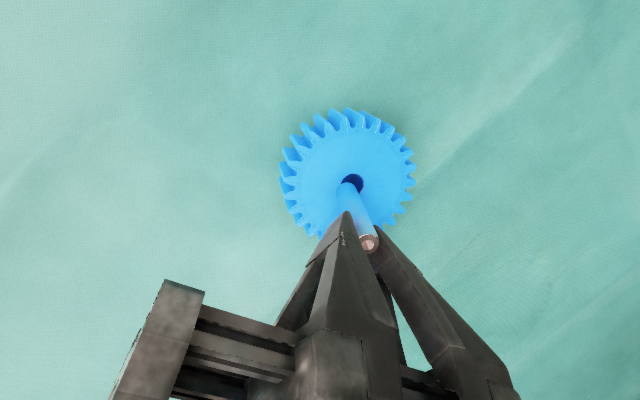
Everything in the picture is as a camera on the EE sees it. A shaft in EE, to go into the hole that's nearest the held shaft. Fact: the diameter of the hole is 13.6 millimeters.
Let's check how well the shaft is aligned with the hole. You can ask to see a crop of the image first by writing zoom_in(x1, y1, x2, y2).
zoom_in(290, 160, 390, 260)
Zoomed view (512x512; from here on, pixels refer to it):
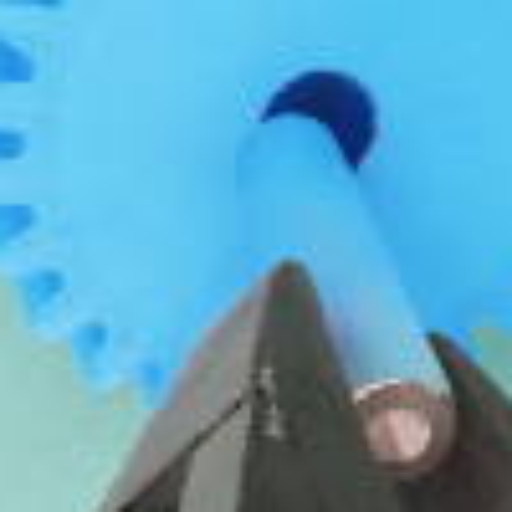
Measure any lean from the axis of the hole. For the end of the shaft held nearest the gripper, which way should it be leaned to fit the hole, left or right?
right
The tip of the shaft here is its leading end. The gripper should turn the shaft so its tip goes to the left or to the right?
So the tip goes to the left.
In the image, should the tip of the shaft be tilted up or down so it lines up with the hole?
down
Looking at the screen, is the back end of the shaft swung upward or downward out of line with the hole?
downward
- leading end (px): (285, 161)
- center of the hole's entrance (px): (320, 130)
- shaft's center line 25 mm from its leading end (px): (333, 282)
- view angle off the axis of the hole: 27 degrees
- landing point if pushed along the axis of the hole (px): (270, 141)
